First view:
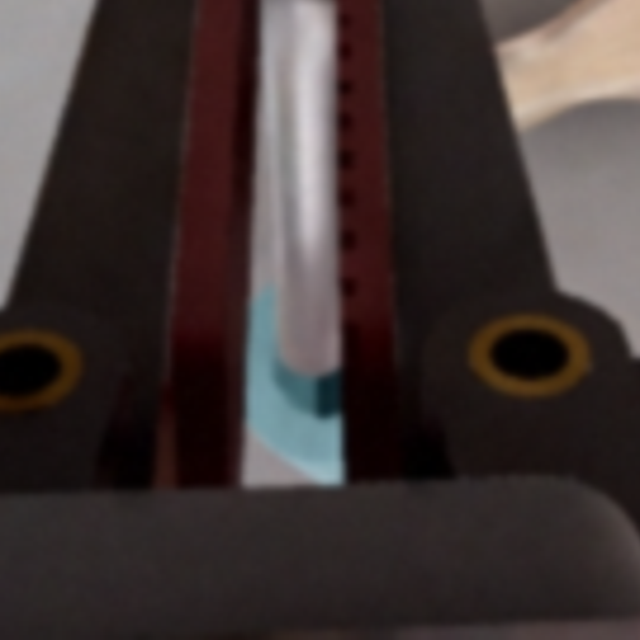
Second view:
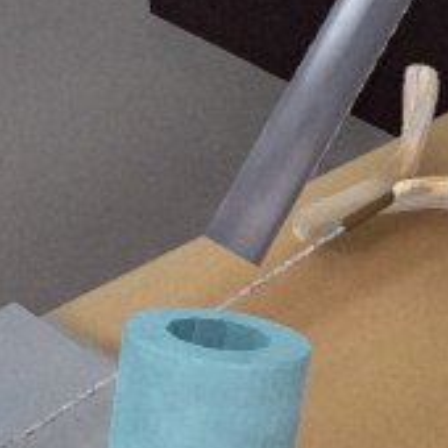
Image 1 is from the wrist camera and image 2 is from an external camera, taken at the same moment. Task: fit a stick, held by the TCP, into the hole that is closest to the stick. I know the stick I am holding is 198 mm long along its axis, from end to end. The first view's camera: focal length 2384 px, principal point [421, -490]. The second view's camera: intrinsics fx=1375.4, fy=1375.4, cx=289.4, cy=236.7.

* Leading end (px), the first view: [312, 347]
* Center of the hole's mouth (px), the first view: [326, 360]
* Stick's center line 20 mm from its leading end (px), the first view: [309, 230]
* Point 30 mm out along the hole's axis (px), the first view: [270, 306]
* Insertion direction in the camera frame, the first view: [0.14, 0.48, 0.87]
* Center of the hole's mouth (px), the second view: [218, 333]
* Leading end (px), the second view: [231, 252]
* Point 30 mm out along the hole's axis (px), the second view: [259, 55]
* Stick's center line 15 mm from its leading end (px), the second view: [301, 129]
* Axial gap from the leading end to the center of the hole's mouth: 9.1 mm
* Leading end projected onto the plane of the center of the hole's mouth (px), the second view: [219, 334]
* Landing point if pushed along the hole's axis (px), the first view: [328, 362]
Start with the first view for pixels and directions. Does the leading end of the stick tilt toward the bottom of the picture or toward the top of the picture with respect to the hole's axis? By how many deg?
22° down
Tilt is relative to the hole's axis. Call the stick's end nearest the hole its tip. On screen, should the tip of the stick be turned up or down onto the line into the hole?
up
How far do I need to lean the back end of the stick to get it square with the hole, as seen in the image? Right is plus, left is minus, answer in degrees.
-8°
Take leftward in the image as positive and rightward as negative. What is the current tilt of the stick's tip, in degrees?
8°
